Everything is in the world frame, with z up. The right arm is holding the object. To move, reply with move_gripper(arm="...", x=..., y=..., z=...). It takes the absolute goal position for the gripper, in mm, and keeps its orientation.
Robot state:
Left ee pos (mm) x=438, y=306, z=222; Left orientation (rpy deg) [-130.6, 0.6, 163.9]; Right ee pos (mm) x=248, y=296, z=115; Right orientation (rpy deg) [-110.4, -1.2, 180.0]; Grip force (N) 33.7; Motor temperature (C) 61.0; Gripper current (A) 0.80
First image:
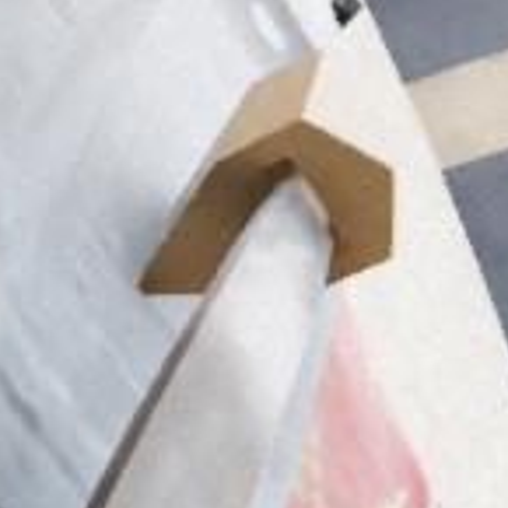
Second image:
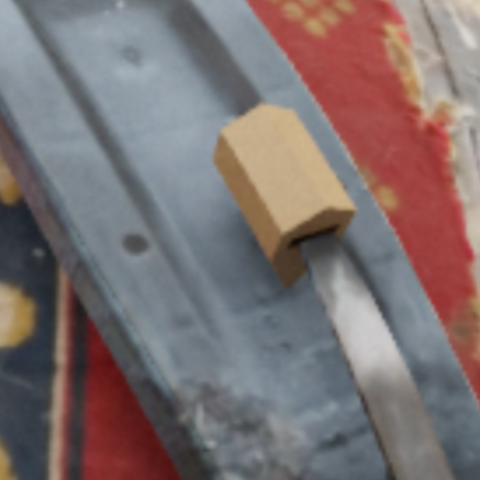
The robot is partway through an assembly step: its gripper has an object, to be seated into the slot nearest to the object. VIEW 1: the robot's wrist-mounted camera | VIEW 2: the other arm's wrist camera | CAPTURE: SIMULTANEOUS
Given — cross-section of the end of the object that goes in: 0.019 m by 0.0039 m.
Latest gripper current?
0.80 A
